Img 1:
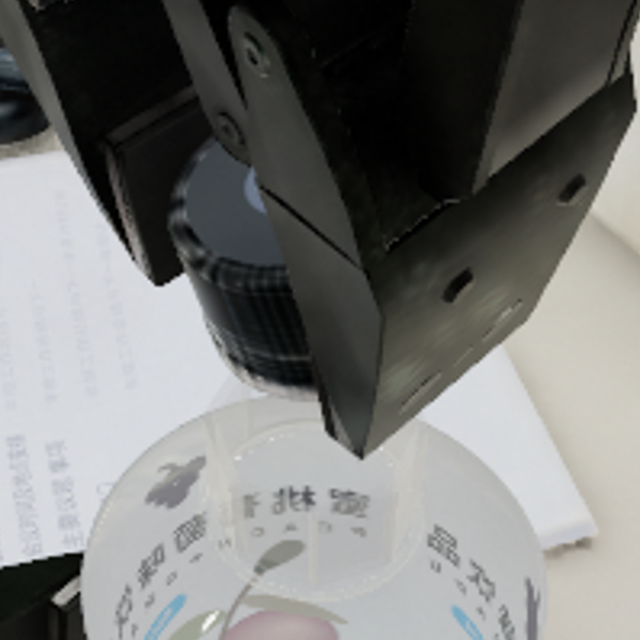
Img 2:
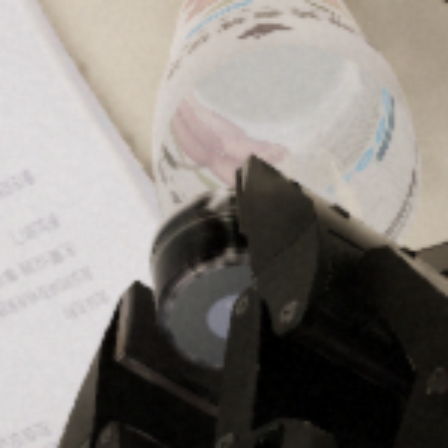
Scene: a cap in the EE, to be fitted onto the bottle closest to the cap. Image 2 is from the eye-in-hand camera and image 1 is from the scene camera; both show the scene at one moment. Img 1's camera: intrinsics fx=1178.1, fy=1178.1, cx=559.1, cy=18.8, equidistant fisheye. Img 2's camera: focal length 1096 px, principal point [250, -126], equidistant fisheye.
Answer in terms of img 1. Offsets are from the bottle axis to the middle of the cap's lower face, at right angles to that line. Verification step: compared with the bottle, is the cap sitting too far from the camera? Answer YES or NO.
YES
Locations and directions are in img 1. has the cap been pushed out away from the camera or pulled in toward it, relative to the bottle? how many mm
pushed out away from the camera, 14.2 mm
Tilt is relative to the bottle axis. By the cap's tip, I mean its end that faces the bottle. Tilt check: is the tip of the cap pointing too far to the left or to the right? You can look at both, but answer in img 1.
right
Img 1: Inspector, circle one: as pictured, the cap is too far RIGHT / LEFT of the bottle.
Right
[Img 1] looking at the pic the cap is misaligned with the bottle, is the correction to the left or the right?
to the left
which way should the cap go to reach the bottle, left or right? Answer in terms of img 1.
left
